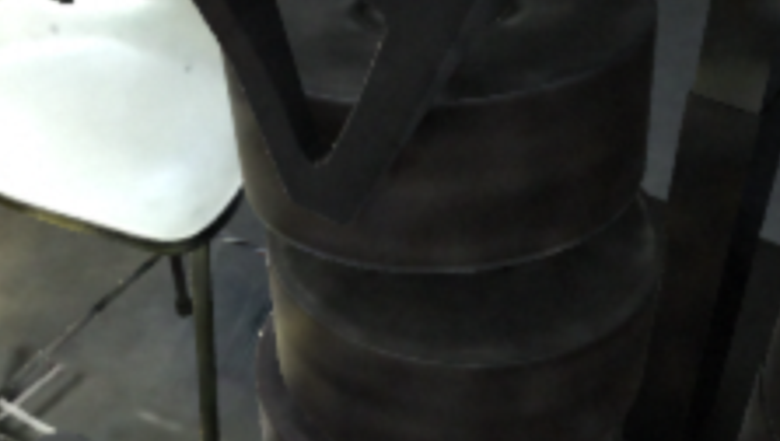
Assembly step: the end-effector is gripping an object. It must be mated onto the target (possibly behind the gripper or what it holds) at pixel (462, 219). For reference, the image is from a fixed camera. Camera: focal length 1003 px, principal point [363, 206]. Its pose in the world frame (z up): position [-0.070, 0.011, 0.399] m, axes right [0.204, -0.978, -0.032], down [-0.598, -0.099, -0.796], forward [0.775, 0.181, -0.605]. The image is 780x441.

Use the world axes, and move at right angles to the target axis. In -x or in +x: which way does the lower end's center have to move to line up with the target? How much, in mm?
-x, 9 mm
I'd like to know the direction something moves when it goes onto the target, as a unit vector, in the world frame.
[0.00, 0.00, -1.00]
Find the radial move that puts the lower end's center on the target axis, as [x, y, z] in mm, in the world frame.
[-8.9, -6.9, 0.0]
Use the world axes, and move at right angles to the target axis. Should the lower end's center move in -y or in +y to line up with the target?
-y
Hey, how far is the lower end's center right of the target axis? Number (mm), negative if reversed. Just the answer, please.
-6
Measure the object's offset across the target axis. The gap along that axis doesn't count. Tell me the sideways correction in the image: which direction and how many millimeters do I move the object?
Right, 6 mm
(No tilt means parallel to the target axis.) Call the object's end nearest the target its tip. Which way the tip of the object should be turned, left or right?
It should be turned to the left.
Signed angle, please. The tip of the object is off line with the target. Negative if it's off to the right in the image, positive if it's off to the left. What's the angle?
-3°
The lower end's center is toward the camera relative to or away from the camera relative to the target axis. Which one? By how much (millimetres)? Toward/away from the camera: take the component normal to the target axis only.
Away, 10 mm
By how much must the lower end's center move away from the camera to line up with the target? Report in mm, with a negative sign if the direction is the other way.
-10
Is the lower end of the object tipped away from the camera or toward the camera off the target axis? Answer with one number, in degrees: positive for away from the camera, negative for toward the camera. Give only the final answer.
-5
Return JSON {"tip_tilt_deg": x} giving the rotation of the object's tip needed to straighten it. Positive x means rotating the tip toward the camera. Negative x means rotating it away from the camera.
{"tip_tilt_deg": -5}
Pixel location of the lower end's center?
[440, 159]
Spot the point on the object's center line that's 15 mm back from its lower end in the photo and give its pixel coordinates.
[438, 105]
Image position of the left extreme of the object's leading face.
[247, 165]
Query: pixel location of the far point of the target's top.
[463, 113]
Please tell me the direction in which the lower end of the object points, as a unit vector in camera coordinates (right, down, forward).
[0.08, 0.85, 0.53]
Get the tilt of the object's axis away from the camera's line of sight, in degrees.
61°
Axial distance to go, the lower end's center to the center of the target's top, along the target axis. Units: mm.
11 mm
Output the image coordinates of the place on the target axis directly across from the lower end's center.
[463, 183]
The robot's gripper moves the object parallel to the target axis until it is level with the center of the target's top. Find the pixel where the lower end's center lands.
[440, 195]
